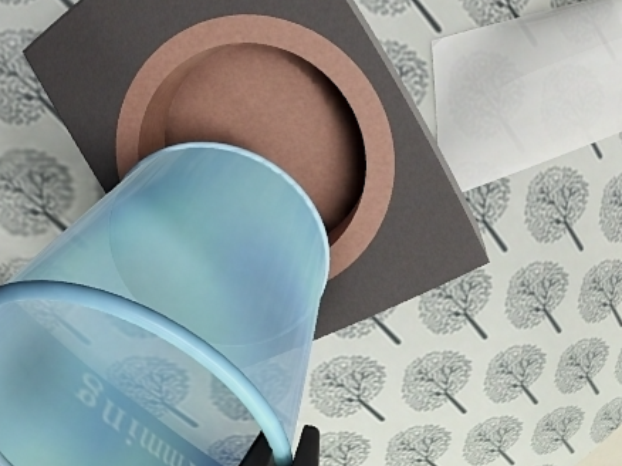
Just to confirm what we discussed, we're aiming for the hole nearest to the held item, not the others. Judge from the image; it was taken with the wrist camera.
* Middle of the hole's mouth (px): [245, 163]
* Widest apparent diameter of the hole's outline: 237 px
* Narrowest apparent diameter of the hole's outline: 221 px
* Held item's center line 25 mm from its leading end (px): [193, 287]
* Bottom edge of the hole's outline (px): [245, 272]
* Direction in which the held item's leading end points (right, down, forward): [0.24, -0.40, 0.88]
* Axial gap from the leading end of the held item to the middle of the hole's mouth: 11 mm
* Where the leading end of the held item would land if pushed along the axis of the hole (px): [223, 240]
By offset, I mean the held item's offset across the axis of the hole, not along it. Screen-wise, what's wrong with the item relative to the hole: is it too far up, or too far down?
It's too far down on the screen.
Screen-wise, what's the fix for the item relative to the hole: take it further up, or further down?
Take it further up on the screen.
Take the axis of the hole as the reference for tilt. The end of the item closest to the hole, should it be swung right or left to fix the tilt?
It should be swung right.
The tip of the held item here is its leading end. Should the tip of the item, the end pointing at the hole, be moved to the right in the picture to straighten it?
Yes
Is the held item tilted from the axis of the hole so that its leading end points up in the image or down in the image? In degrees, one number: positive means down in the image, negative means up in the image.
-7
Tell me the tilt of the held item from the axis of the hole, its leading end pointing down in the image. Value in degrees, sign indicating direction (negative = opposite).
-7
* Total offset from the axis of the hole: 32 mm
